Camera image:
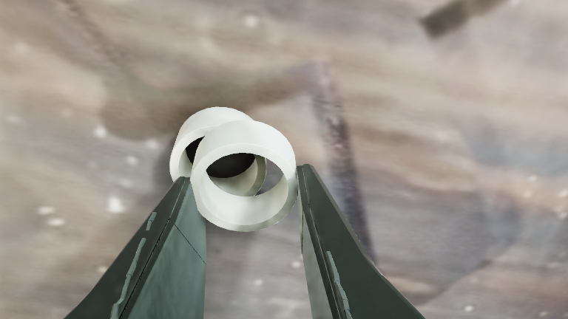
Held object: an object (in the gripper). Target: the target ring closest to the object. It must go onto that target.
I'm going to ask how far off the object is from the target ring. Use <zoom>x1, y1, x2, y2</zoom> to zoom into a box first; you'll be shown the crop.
<zoom>120, 39, 400, 319</zoom>
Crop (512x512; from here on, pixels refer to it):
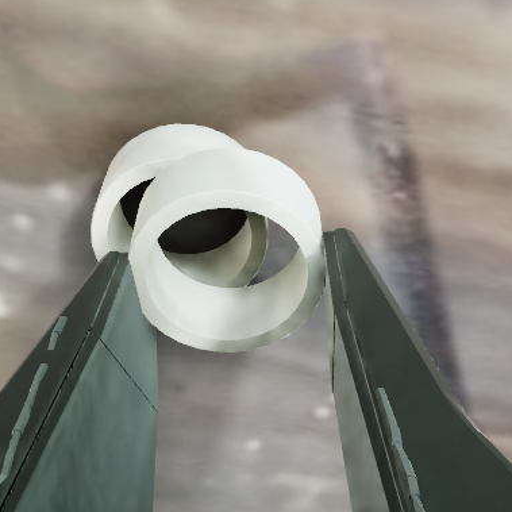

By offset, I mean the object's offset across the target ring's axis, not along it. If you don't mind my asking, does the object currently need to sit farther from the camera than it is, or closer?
farther

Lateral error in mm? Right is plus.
5.7 mm

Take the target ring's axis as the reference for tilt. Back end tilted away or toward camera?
away

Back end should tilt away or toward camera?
toward

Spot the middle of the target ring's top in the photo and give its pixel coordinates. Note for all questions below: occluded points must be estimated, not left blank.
(180, 238)

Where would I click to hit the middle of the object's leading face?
(229, 228)

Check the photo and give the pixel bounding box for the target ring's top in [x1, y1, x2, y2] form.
[90, 158, 268, 311]

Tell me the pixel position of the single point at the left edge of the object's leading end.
(137, 219)

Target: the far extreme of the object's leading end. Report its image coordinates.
(221, 301)

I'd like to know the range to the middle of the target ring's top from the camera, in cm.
10.0 cm

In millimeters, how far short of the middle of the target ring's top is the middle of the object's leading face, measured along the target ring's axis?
2.6 mm

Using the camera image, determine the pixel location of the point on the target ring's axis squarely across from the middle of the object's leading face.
(178, 249)

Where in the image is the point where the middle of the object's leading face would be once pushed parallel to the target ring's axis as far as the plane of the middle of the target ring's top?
(229, 217)
